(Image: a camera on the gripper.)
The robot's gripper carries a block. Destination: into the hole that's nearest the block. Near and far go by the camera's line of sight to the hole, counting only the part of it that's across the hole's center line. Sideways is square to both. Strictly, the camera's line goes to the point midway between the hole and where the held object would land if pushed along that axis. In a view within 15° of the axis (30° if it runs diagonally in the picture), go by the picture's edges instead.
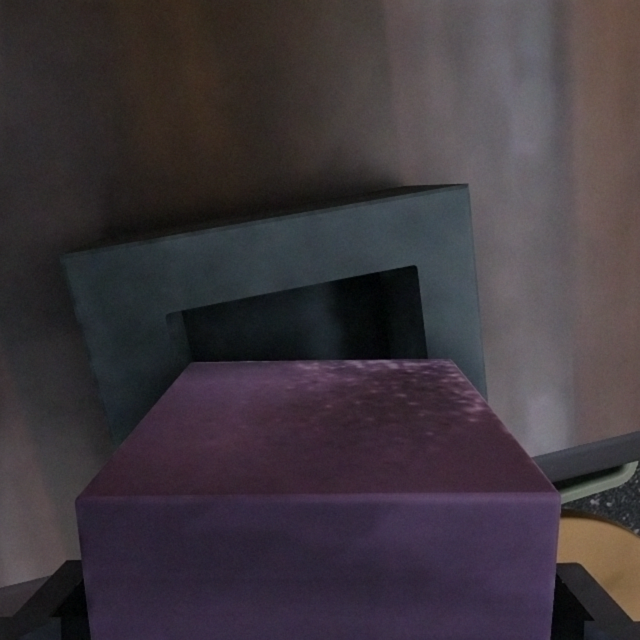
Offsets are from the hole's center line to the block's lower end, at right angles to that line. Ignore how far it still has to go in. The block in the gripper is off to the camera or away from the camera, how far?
Away from the camera, 11 mm.

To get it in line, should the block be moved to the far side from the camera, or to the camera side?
To the camera side, 11 mm.

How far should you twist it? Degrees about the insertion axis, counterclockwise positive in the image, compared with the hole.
+8

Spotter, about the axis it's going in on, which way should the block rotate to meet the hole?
Counterclockwise

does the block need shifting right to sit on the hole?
yes

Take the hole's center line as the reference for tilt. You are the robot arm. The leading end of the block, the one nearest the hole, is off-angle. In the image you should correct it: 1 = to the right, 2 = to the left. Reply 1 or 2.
2

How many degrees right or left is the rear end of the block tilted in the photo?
10° left.

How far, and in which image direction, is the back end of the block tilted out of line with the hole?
10° to the left

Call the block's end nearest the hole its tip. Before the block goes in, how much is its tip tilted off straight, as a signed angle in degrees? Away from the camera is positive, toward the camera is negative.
+5°

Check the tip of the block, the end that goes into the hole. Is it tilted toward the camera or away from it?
Away from it
